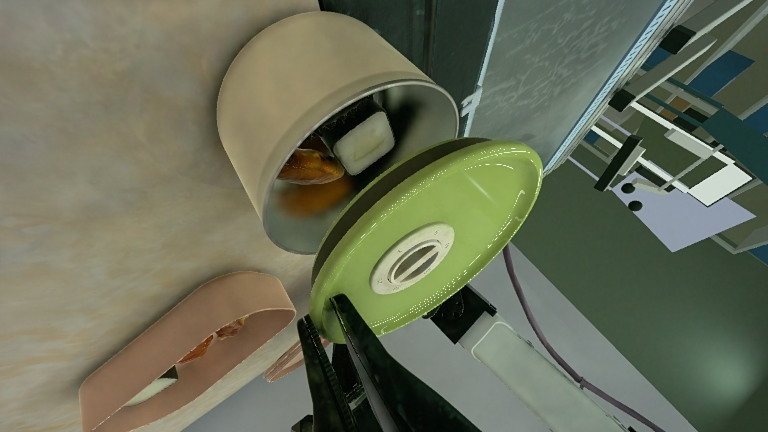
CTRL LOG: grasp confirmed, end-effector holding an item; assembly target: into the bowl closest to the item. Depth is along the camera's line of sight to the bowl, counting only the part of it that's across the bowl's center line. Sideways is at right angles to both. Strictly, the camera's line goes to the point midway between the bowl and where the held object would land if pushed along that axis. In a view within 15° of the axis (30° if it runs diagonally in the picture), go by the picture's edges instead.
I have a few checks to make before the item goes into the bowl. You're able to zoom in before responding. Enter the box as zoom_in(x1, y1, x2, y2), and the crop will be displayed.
zoom_in(220, 0, 610, 390)
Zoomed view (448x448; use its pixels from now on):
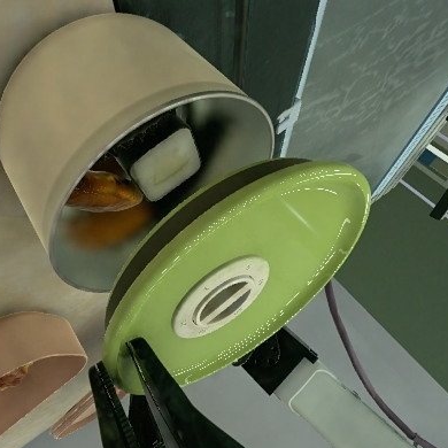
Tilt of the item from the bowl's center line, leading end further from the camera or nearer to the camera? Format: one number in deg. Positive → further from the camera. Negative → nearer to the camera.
10.4
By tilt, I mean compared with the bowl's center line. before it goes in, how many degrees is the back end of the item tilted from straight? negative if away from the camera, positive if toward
+10.4°
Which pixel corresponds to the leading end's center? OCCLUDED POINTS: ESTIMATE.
[228, 273]
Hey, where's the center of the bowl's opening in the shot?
[174, 212]
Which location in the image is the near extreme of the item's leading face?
[174, 207]
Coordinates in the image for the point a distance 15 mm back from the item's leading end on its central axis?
[250, 300]
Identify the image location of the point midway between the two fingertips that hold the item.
[118, 369]
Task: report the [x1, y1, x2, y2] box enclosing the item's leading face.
[105, 156, 328, 355]
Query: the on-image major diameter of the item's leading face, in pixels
270 px
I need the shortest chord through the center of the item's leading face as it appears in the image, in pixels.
128 px
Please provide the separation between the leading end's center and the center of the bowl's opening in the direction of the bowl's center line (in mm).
38.5 mm
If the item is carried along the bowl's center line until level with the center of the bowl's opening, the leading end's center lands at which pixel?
[176, 211]
